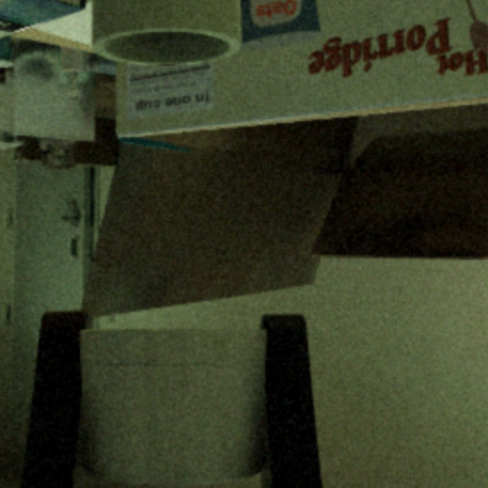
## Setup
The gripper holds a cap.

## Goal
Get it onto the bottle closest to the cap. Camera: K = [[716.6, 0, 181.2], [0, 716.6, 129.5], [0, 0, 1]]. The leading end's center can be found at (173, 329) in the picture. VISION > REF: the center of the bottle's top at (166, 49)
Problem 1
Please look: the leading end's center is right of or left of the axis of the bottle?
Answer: Right
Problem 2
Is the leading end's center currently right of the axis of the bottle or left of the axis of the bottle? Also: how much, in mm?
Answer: Right, 0.7 mm
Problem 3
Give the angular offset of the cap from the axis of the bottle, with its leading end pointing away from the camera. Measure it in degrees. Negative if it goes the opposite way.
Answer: 7
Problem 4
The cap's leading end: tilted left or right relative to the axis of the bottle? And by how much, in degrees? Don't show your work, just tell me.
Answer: Right, 1°
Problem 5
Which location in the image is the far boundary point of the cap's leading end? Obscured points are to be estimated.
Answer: (173, 328)
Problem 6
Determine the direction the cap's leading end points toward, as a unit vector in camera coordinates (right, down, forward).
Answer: [0.00, -0.96, 0.26]
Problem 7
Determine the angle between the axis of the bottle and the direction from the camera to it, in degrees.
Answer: 76°
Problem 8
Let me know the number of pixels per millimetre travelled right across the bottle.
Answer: 5.9
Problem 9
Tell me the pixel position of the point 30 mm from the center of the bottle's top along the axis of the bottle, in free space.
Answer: (168, 228)
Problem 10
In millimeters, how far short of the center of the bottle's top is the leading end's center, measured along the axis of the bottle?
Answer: 46.3 mm
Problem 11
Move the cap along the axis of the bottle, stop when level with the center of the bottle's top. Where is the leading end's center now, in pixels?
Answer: (171, 53)
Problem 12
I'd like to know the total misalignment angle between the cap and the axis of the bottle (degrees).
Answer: 7°
